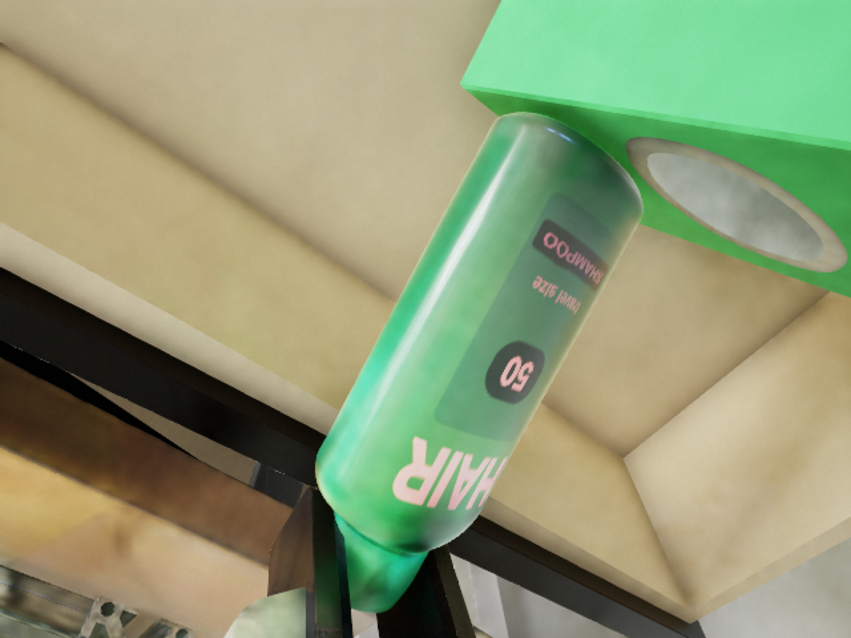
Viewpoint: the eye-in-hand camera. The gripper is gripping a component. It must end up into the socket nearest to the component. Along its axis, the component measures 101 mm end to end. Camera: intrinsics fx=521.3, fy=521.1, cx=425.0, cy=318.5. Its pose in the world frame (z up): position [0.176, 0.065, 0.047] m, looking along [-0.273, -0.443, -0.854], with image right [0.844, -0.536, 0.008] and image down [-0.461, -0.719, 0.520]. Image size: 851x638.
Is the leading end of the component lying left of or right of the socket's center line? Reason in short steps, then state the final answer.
Leading end at [578, 159], socket at [734, 211]
Gap along the axis ≈ 3.3 mm
Pushed straight in, it lands at [586, 144]
Its miss has a component of 161.7 px left
Scale that way ≈ 5.36 px/mm
Offset = 161.7 / 5.36 = 30.2 mm
Final answer: Left
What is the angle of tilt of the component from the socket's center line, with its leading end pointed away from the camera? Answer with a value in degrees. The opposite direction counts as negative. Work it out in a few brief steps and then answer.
Leading end at [578, 159]
50 mm back along its center line: [461, 375]
If it were straight, that would be at [459, 370]
The difference has a component of 5.3 px towards the camera
At about 1.25 px/mm, that's 5.3 / 1.25 = 4.2 mm
Its rear end leans asin(4.2 / 50) = 5° that way, so its leading end points away from the camera
Final answer: 5
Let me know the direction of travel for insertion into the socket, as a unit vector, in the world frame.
[0.84, 0.45, -0.30]
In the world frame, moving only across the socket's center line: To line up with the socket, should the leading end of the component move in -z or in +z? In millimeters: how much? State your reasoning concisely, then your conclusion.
Move right ≈ 30.2 mm, along [0.54, -0.70, 0.47]
Move away from the camera ≈ 0.0 mm, along [0.00, -0.55, -0.83]
z: 30.2 × 0.47 + 0.0 × -0.83 = 14.2 mm
Final answer: +z, 14.2 mm
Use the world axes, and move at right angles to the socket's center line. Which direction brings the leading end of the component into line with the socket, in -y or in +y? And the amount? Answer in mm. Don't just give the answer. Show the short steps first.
Move right ≈ 30.2 mm, along [0.54, -0.70, 0.47]
Move away from the camera ≈ 0.0 mm, along [0.00, -0.55, -0.83]
y: 30.2 × -0.7 + 0.0 × -0.55 = -21.1 mm
Final answer: -y, 21.1 mm
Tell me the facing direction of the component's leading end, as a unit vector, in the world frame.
[0.82, 0.42, -0.38]
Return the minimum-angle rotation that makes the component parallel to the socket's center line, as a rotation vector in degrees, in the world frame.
[3, -4, 1]
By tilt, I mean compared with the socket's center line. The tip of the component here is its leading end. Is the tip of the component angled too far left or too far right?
Too far left
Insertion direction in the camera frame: [0.46, -0.87, -0.18]
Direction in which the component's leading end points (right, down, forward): [0.47, -0.88, -0.09]
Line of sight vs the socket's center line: 76°
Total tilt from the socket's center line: 5°
